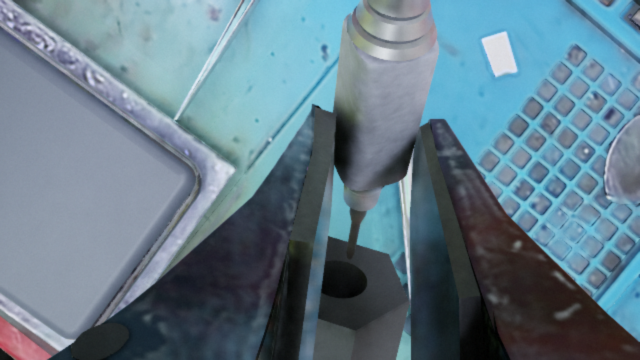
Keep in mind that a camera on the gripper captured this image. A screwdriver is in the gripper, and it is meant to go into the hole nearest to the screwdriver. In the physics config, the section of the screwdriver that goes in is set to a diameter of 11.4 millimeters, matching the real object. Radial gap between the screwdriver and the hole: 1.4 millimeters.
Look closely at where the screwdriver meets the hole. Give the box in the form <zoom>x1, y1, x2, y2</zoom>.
<zoom>170, 70, 460, 360</zoom>
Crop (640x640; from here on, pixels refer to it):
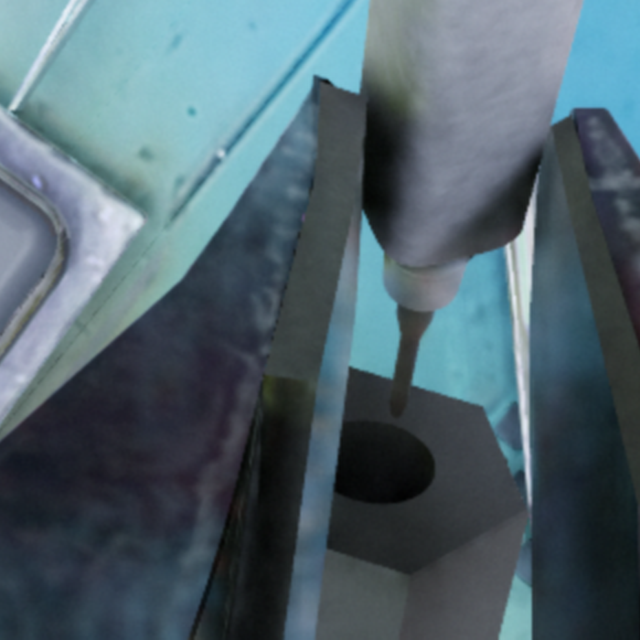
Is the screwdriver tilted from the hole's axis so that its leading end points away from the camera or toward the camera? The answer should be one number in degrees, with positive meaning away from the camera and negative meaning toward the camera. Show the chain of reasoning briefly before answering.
If it were straight, the screwdriver would be seen about 52° from end-on
It's seen about 31° from end-on
Its rear end leans 52 - 31 = 21° toward the camera, so its leading end points away from the camera
Final answer: 21
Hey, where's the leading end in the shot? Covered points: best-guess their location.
(395, 416)
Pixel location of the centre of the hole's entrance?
(372, 460)
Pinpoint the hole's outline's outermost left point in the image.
(310, 449)
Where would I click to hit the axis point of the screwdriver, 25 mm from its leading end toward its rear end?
(420, 284)
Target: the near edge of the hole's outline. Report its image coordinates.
(365, 502)
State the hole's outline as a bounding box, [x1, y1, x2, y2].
[309, 420, 435, 504]
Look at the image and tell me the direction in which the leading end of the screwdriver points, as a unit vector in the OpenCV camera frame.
[-0.06, 0.60, 0.80]
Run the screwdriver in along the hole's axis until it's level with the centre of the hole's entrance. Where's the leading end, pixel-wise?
(387, 466)
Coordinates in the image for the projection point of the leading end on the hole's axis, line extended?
(381, 410)
